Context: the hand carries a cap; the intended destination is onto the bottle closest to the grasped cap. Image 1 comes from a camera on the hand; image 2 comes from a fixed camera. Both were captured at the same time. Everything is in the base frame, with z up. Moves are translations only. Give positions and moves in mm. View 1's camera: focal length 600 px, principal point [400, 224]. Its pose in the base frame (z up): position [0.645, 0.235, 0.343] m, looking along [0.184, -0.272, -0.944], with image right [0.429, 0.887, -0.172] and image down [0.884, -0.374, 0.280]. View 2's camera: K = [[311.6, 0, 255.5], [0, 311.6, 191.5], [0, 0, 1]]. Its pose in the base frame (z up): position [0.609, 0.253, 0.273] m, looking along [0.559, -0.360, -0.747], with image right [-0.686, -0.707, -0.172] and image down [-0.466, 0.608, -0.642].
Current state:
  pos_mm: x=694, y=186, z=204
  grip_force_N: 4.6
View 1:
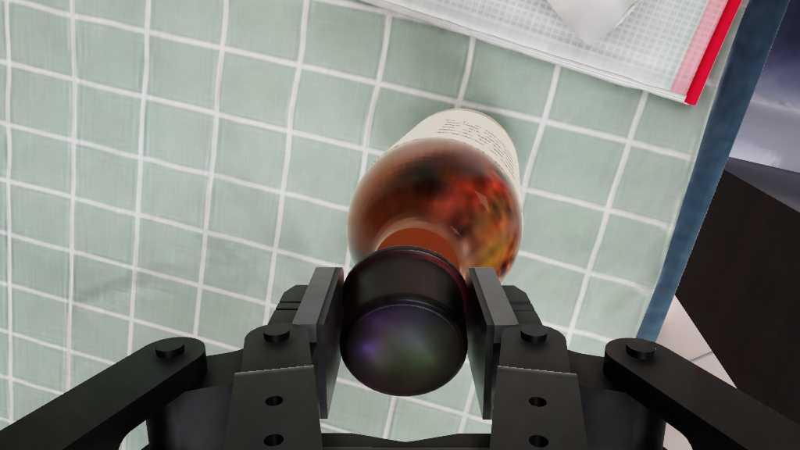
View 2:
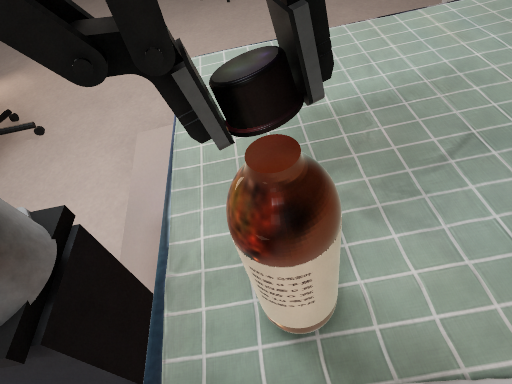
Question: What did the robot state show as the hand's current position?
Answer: x=694, y=186, z=204

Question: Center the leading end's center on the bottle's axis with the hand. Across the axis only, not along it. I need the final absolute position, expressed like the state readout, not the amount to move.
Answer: x=694, y=186, z=204
